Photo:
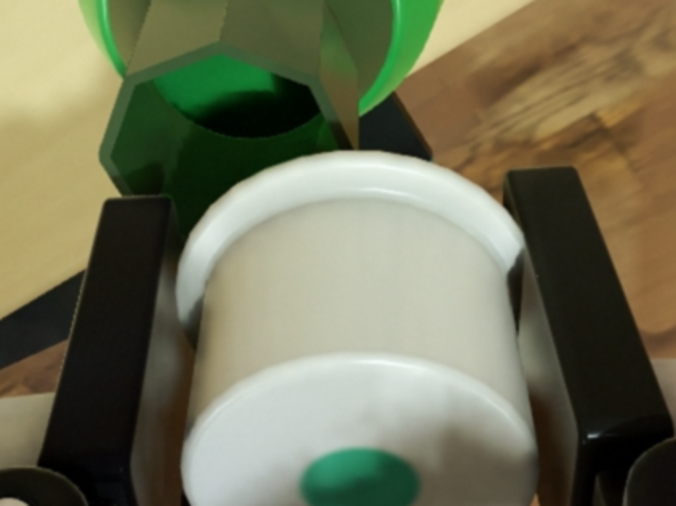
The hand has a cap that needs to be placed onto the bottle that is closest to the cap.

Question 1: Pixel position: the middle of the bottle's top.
(227, 158)

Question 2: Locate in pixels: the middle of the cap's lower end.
(356, 294)

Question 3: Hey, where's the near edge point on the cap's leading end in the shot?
(377, 146)

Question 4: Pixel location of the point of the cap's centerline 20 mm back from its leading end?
(357, 453)

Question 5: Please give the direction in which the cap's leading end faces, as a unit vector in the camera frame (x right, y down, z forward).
[0.02, -0.61, 0.80]

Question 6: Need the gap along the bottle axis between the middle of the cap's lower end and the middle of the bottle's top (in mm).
18.1 mm

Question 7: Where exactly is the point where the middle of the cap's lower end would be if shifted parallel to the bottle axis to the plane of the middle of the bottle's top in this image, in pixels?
(356, 189)

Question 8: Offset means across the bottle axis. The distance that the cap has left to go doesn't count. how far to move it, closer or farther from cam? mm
closer, 2.7 mm

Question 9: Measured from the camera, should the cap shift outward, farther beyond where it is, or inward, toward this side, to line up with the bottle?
Inward

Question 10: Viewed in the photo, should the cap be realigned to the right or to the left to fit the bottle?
Left

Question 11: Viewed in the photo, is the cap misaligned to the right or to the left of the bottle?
Right

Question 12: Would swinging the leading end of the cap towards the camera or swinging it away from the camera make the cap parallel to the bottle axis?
away

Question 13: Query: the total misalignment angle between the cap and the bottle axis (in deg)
2°
